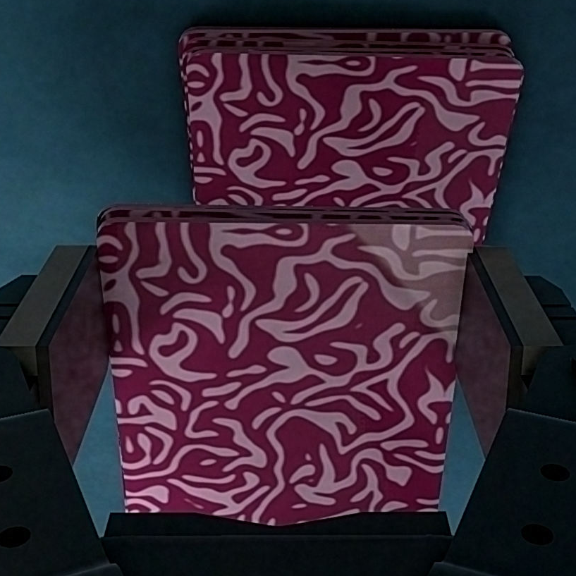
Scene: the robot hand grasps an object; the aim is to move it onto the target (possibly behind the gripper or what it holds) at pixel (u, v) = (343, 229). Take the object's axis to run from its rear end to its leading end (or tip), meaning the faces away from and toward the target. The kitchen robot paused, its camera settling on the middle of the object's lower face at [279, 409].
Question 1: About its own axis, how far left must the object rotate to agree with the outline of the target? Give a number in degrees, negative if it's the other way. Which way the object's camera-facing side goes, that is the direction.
-0.2
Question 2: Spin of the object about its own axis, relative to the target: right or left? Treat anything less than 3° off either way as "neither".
neither
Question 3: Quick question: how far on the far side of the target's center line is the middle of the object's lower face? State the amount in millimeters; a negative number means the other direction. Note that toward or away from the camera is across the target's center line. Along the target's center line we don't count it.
6
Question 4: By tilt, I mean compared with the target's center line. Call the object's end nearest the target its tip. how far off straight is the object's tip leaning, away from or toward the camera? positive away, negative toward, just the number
+13.4°
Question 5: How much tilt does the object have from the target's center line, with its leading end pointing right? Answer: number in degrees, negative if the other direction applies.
-0.8
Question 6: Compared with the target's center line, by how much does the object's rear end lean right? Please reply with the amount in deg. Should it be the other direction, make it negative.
0.8
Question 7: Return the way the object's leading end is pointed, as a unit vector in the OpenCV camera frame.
[-0.02, -0.53, 0.85]
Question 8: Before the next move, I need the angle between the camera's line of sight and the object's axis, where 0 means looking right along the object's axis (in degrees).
45.2
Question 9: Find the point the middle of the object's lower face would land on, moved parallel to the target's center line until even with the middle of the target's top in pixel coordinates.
[283, 250]
